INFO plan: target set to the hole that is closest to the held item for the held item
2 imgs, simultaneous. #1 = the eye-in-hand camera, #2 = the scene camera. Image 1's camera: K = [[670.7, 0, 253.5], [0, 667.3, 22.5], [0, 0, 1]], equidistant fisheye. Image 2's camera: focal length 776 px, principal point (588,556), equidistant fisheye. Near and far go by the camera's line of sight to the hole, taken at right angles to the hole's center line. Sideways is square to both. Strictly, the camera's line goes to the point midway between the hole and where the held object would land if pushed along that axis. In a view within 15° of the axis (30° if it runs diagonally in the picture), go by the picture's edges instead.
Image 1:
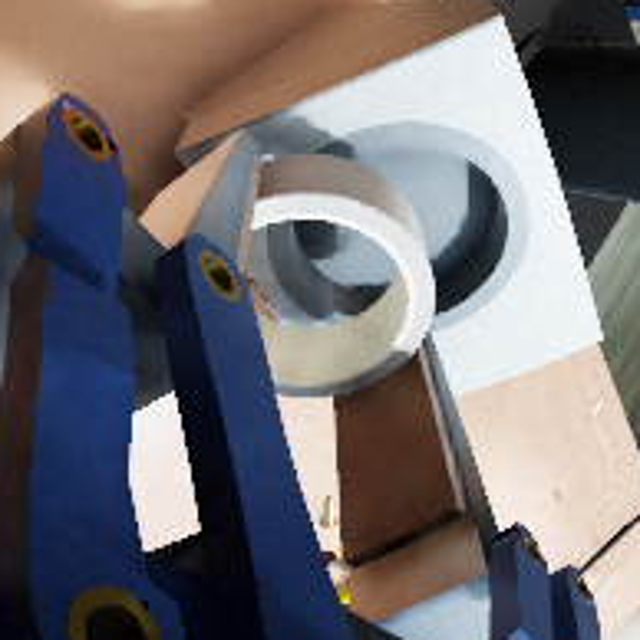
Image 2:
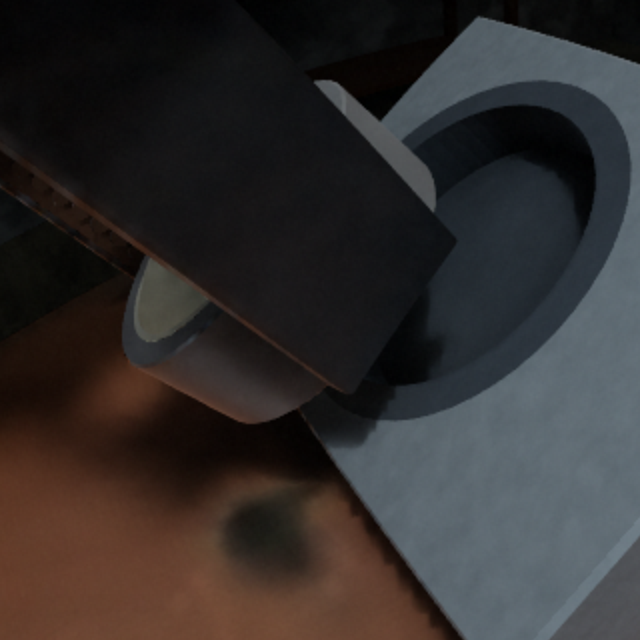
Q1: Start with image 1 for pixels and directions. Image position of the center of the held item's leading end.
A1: (308,256)
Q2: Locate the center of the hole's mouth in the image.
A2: (400,242)
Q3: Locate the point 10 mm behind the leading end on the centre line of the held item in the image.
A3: (307,282)
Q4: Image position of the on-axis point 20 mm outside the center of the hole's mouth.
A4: (409,301)
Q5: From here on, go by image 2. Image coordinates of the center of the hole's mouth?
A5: (446,233)
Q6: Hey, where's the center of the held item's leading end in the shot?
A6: (314,280)
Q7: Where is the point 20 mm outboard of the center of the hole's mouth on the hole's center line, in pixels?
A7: (350,154)
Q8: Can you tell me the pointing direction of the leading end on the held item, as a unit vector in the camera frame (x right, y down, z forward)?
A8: [0.49, 0.30, 0.82]
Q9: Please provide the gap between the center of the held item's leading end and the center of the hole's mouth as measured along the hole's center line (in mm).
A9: 7.0 mm
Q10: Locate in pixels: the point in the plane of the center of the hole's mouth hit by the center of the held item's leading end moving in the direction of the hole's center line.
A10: (346,301)
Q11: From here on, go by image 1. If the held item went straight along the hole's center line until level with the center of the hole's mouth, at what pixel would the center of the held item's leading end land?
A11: (310,237)
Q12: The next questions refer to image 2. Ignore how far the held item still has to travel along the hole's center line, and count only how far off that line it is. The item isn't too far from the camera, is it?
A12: Yes, it is.
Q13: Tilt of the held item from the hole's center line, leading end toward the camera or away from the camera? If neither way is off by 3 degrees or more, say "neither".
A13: toward
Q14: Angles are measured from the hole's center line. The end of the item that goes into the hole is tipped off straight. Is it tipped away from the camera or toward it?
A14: toward
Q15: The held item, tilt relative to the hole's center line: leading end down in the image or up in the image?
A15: down
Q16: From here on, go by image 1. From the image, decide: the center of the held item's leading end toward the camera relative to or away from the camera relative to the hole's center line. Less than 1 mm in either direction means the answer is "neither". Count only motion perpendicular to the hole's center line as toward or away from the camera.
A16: toward
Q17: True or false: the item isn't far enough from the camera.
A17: True
